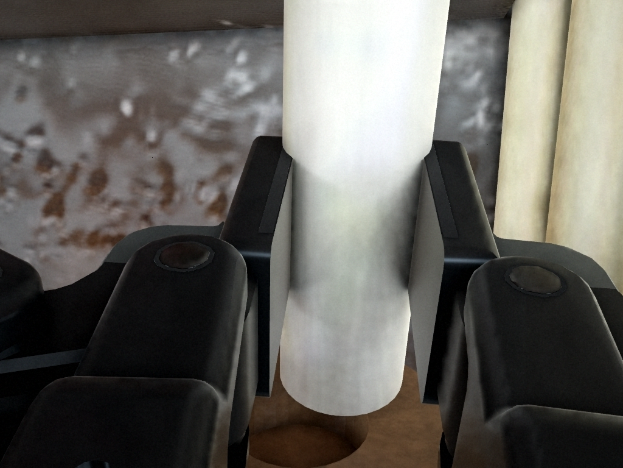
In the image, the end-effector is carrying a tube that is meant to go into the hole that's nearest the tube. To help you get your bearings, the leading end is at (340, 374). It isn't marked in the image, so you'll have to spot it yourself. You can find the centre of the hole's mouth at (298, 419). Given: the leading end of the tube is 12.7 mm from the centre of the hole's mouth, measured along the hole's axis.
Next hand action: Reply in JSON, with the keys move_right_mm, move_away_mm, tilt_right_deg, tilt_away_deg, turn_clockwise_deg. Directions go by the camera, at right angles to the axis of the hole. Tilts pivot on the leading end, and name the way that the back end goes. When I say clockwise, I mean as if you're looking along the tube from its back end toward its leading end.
{"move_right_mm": -7.5, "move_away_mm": 3.2, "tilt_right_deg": 0, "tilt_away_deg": 7, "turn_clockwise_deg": 0}
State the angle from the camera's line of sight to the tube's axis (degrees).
50
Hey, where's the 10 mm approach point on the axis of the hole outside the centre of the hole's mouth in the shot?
(300, 375)
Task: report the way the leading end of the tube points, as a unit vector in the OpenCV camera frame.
[-0.03, 0.88, 0.47]
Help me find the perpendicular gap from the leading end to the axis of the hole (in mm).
8.2
